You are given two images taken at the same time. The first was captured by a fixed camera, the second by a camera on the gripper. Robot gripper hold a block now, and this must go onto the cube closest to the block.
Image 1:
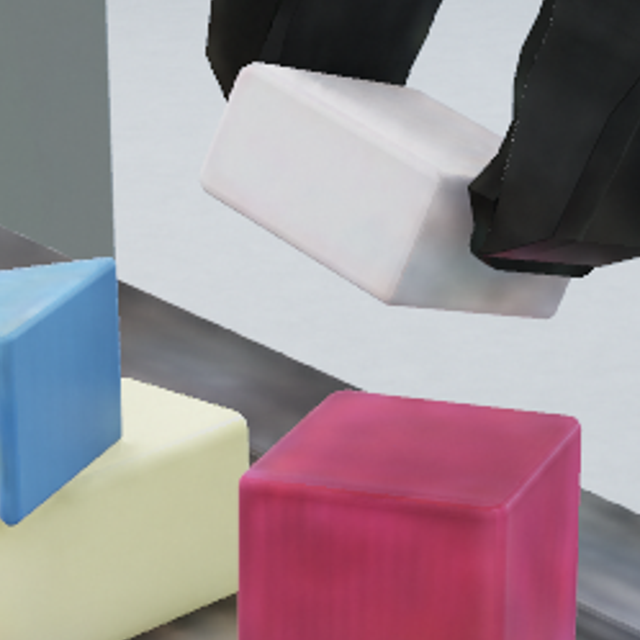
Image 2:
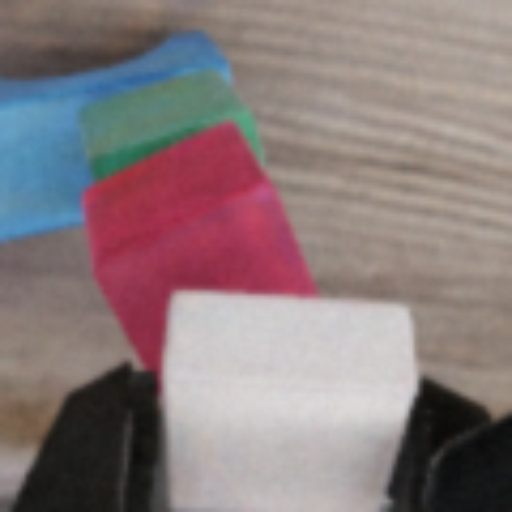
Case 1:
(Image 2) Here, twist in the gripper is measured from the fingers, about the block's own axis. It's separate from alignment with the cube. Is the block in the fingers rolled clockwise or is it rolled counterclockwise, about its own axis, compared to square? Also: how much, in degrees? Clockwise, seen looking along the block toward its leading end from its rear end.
Clockwise, 1.5°
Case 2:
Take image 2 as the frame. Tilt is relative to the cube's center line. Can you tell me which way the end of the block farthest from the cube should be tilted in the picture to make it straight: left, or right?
Right
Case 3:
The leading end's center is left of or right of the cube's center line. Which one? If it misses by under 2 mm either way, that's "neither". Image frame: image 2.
Right
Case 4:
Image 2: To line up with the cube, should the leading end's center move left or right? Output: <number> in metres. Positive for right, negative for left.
-0.005
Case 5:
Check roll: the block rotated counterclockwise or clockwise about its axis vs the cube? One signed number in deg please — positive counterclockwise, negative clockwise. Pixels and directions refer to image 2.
-22.8
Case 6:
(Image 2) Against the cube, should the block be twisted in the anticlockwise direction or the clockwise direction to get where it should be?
anticlockwise
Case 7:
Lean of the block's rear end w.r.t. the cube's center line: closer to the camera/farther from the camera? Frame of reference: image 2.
Farther
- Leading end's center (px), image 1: (373, 255)
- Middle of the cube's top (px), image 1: (411, 443)
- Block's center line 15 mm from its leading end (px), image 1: (426, 127)
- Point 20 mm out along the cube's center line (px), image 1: (410, 267)
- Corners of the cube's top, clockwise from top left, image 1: (232, 475), (332, 383), (584, 411), (499, 508)
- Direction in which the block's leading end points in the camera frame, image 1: [-0.36, 0.90, 0.25]
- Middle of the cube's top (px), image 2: (218, 303)
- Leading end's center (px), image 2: (282, 367)
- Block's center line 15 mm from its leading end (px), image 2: (281, 456)
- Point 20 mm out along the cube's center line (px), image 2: (246, 372)
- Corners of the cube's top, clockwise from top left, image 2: (87, 266), (272, 179), (337, 338), (170, 416)
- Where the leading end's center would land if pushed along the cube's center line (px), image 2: (249, 297)
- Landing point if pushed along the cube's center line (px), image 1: (375, 433)
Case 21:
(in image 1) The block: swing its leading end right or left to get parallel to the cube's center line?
Right
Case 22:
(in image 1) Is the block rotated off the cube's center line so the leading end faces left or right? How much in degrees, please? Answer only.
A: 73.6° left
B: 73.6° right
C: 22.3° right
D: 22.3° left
D
